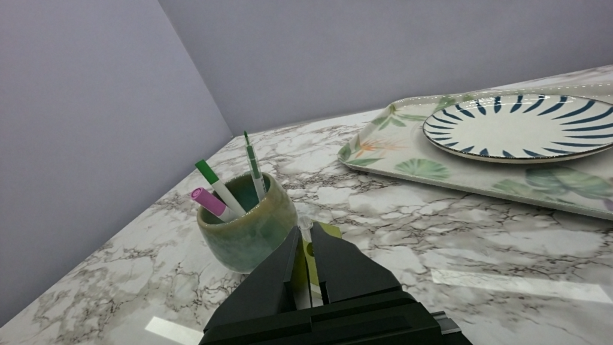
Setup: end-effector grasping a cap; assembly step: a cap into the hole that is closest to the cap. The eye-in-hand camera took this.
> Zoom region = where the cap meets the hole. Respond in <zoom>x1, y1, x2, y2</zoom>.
<zoom>260, 180, 360, 280</zoom>
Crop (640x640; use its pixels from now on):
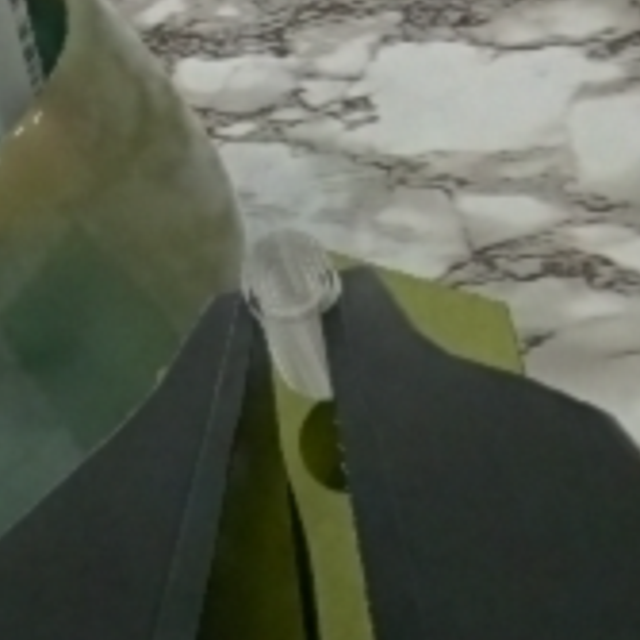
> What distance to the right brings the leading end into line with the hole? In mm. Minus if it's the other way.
+0.3
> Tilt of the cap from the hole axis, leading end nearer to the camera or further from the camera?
further
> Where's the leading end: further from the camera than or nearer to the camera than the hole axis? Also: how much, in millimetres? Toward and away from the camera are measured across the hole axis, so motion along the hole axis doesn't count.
further, 1.7 mm
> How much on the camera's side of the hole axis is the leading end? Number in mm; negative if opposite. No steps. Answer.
-1.7
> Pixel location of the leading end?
x=320, y=354
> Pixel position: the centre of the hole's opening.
x=348, y=440
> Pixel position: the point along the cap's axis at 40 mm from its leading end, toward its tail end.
x=287, y=277
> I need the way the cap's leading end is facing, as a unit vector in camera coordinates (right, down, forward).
[0.09, 0.47, 0.88]
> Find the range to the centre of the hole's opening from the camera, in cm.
18.3 cm
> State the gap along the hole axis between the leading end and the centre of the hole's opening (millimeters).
24.8 mm
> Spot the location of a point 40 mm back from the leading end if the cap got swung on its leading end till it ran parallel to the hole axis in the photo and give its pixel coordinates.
x=269, y=187
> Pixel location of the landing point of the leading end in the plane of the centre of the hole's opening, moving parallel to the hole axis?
x=343, y=428
